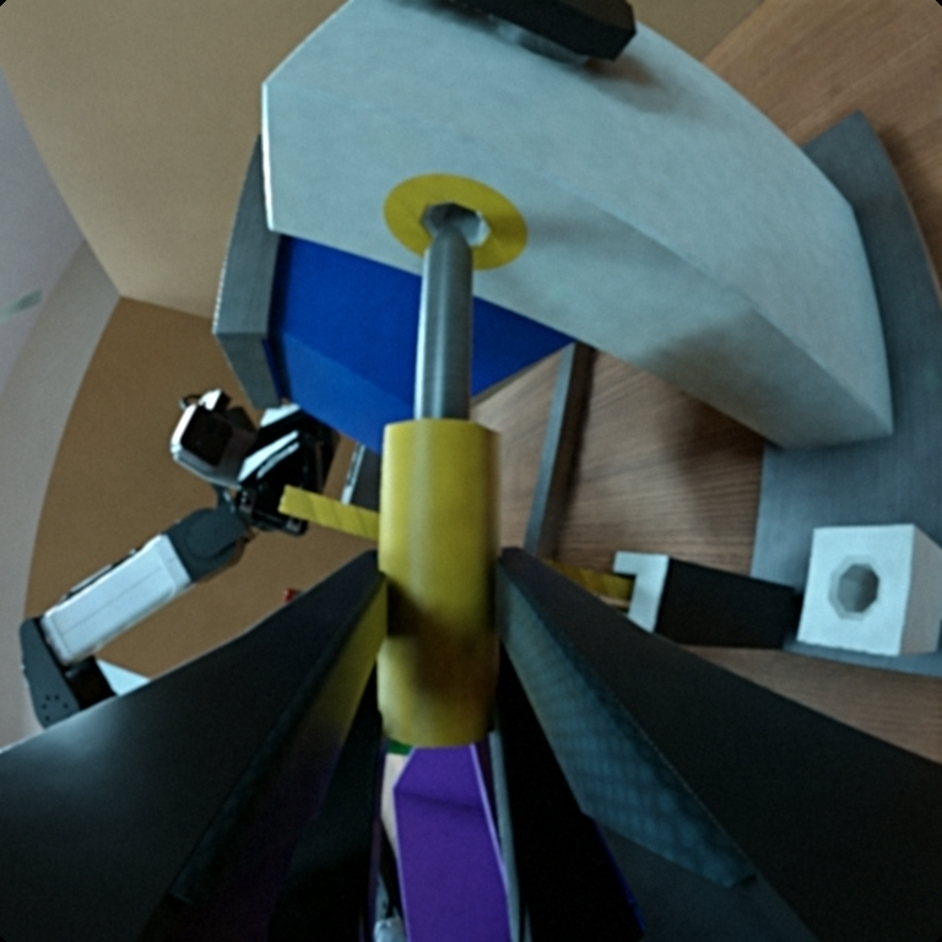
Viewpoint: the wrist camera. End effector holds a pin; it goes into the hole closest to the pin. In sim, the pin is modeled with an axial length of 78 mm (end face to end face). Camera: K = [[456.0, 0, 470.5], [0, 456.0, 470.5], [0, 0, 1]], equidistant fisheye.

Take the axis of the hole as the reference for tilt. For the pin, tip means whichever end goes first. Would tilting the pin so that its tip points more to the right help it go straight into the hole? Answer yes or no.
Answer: yes
